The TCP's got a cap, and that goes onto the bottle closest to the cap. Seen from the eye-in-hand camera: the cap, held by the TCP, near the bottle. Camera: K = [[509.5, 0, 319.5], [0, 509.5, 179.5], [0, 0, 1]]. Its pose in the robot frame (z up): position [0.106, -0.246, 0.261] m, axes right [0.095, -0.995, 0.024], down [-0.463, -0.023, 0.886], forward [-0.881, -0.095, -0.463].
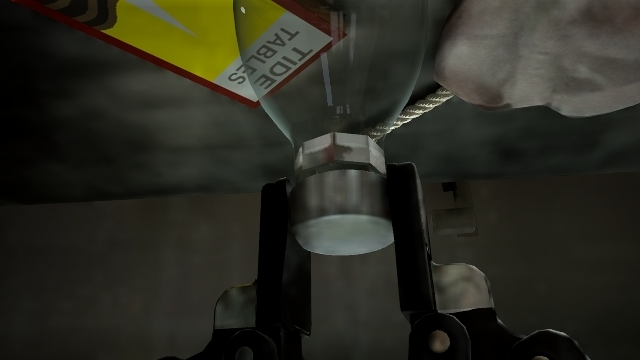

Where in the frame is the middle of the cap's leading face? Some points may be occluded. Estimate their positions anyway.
(343, 196)
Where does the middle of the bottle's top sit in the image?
(340, 182)
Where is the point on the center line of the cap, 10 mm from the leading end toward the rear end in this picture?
(345, 230)
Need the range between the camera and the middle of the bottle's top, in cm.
13.8 cm
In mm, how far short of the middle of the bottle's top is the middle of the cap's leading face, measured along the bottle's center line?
3.0 mm
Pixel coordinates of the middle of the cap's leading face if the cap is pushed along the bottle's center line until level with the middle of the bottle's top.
(343, 186)
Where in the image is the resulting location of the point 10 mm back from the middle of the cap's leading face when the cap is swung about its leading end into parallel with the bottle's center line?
(345, 230)
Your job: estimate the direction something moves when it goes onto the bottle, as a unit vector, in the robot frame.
[0.00, 0.00, -1.00]
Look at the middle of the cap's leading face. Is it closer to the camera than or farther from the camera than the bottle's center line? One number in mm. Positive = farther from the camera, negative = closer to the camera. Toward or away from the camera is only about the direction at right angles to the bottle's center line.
2.8
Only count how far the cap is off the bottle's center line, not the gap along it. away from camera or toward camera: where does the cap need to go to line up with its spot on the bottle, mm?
toward camera, 2.8 mm
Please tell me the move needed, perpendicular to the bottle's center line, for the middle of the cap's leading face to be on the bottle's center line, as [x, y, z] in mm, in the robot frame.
[2.6, 1.1, 0.0]
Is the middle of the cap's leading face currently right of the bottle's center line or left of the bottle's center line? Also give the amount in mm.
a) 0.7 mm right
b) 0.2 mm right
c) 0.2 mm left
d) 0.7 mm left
a
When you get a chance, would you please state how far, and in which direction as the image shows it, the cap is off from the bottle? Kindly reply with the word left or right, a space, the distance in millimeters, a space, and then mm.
right 0.7 mm
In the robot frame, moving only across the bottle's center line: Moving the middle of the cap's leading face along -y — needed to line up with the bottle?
no
